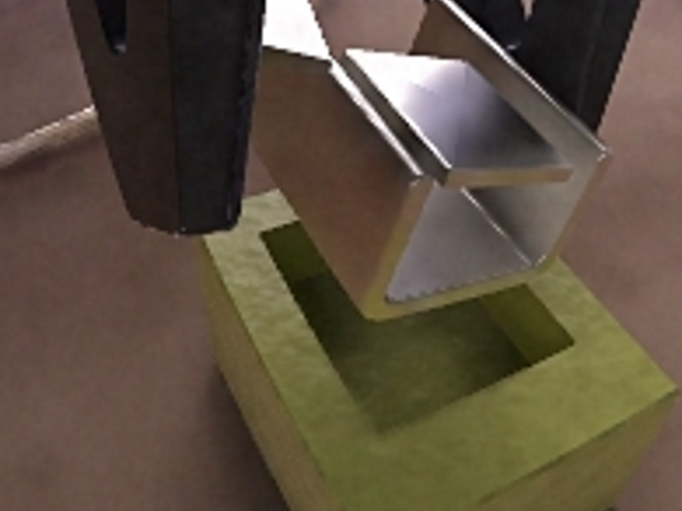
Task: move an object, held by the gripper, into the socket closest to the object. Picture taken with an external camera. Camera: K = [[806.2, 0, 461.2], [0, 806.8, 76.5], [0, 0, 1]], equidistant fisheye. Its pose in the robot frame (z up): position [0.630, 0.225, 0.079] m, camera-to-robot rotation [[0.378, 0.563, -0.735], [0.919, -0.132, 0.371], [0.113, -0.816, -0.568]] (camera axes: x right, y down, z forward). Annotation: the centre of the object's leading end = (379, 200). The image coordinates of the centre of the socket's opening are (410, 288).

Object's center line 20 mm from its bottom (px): (441, 48)
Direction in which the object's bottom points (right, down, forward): [-0.35, 0.83, 0.43]
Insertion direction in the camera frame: [-0.11, 0.82, 0.57]
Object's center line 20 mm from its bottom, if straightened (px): (390, 50)
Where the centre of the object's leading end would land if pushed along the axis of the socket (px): (374, 280)
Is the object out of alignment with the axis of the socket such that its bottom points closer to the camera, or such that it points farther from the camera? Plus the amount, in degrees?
Closer, 7°
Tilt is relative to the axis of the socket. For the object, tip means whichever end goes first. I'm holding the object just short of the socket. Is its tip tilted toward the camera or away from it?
Toward the camera.
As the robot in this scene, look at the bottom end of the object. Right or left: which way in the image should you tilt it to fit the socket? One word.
right
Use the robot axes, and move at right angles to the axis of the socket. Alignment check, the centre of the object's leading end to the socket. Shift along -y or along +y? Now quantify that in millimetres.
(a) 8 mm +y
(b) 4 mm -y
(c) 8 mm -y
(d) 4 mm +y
d
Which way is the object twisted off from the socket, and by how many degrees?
Counterclockwise, 3°
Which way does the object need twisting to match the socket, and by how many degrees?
Clockwise, 3°
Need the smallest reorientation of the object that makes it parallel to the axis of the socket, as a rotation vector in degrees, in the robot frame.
[16, 1, 0]
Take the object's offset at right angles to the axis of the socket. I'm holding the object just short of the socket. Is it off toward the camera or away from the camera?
It's off away from the camera.
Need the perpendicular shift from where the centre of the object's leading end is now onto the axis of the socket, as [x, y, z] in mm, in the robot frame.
[2.5, 3.7, 0.0]
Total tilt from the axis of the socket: 16°
